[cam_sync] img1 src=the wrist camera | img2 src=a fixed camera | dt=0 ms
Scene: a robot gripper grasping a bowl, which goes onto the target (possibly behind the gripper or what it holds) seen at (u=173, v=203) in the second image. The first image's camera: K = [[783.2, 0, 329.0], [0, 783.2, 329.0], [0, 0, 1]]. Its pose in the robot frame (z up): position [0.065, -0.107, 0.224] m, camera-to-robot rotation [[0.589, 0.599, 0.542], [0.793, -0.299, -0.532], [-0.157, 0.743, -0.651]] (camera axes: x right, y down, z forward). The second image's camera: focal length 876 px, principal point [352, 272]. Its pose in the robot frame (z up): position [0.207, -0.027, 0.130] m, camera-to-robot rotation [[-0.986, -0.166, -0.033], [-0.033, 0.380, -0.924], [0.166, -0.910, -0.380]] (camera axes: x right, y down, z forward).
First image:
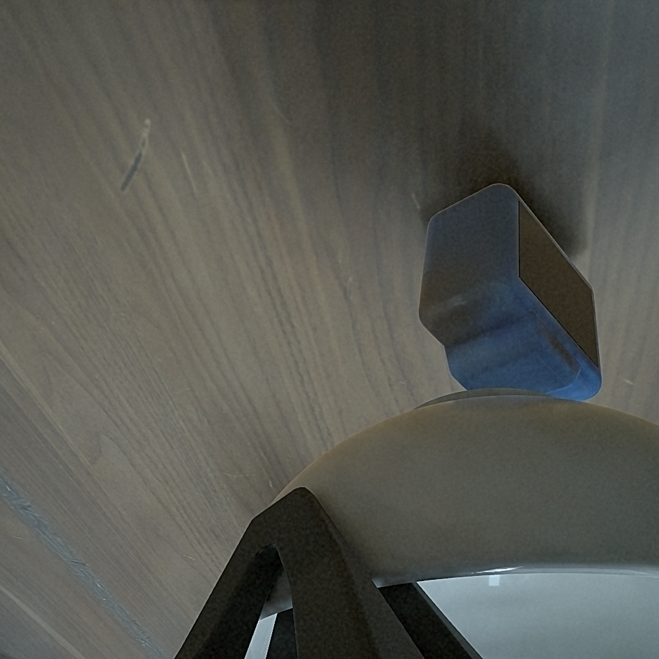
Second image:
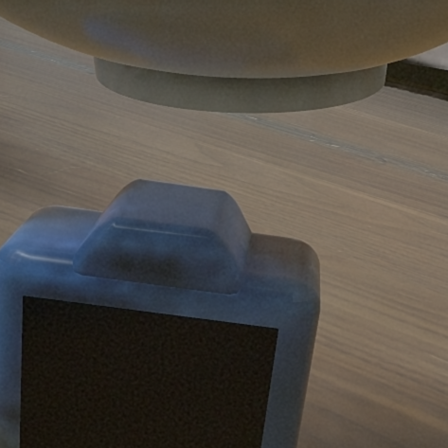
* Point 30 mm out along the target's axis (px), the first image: [511, 466]
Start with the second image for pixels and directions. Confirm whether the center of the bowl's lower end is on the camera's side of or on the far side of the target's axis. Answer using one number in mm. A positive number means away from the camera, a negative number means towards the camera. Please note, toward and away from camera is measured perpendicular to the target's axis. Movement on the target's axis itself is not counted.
+0.3
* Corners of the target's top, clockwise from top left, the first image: [451, 378], [537, 347], [573, 388], [489, 415]
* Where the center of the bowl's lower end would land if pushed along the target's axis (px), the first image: [489, 365]
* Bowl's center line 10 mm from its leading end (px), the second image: [243, 19]
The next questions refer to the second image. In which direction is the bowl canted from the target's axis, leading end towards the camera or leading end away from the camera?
Away
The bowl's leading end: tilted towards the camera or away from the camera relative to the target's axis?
Away
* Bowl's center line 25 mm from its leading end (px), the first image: [496, 526]
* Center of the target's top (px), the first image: [511, 383]
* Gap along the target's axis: 28.1 mm
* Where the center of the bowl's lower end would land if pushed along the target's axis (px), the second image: [226, 208]
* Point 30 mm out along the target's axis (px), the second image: [187, 54]
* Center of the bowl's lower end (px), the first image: [487, 442]
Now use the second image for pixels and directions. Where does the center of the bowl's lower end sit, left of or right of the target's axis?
Right
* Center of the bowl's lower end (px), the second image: [243, 72]
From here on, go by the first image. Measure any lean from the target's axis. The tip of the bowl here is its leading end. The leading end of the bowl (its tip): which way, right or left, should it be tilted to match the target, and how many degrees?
Right, 6.5°
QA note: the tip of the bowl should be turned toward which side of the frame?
Right
